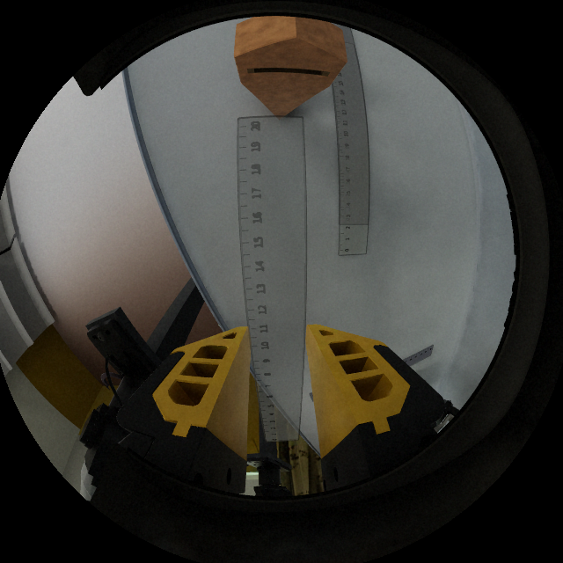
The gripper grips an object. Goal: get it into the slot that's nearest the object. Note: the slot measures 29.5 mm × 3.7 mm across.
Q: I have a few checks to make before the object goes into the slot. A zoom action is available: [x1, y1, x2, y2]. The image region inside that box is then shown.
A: [100, 10, 450, 360]
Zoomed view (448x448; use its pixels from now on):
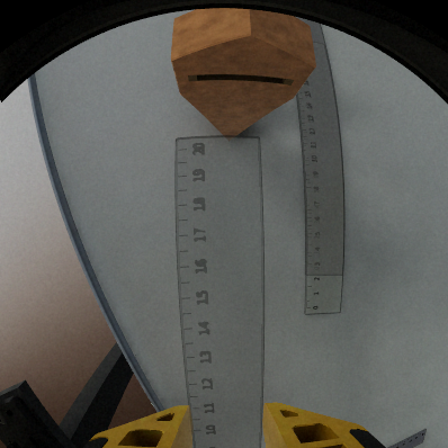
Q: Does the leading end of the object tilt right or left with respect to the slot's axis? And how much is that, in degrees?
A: left, 1°
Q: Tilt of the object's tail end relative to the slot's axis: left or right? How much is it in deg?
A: right, 1°
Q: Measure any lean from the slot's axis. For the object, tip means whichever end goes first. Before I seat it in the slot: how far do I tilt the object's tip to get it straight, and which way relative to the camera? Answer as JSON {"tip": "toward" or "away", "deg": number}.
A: {"tip": "toward", "deg": 8}
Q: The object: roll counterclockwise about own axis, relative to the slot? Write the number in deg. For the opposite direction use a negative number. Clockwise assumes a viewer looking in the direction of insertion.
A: 0
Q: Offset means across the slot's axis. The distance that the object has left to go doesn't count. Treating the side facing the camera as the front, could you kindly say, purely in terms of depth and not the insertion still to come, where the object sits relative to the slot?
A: Behind it
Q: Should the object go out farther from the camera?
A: No
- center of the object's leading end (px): (217, 136)
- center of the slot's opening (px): (241, 77)
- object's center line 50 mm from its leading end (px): (221, 280)
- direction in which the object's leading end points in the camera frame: [-0.02, -0.95, -0.31]
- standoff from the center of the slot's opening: 24 mm
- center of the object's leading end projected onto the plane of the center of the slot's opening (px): (217, 80)
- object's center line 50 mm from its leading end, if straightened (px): (220, 278)
